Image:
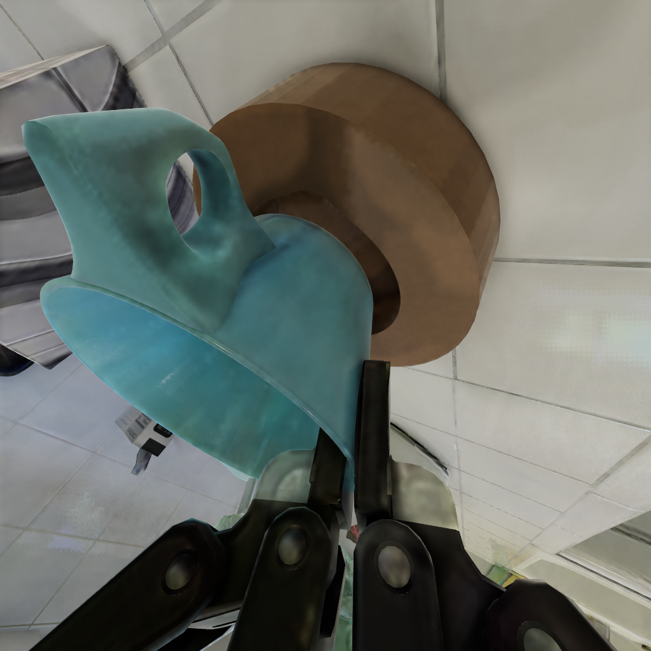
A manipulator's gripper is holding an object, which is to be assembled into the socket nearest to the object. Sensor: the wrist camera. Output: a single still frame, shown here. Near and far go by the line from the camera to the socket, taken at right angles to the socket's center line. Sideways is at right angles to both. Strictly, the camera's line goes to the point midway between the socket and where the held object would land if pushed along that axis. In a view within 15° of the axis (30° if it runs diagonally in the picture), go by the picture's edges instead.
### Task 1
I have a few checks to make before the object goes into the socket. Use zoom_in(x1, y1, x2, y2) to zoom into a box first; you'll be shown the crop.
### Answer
zoom_in(110, 80, 510, 480)
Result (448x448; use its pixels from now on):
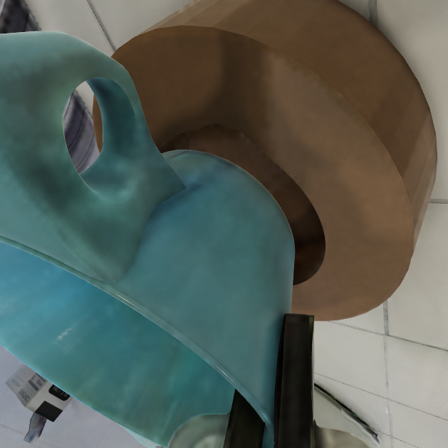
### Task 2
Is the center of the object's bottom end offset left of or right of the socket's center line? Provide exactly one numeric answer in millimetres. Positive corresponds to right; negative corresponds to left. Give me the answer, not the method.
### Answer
-4.2
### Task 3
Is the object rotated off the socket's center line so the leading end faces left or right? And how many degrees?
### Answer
0 degrees
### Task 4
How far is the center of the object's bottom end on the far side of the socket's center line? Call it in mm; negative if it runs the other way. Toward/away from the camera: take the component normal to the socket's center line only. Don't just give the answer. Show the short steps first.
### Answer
Leading end at (212, 232), socket at (231, 224)
Gap along the axis ≈ 12.1 mm
Pushed straight in, it lands at (227, 212)
Its miss has a component of 7.2 px closer to the camera
Scale that way ≈ 1.39 px/mm
Offset = 7.2 / 1.39 = 5.2 mm
=> -5.2
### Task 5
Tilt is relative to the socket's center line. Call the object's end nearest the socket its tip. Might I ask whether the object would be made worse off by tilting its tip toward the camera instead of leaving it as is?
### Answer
No
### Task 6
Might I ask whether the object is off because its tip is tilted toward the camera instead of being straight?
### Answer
No
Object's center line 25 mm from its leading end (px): (180, 274)
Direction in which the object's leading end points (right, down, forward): [0.39, -0.67, 0.63]
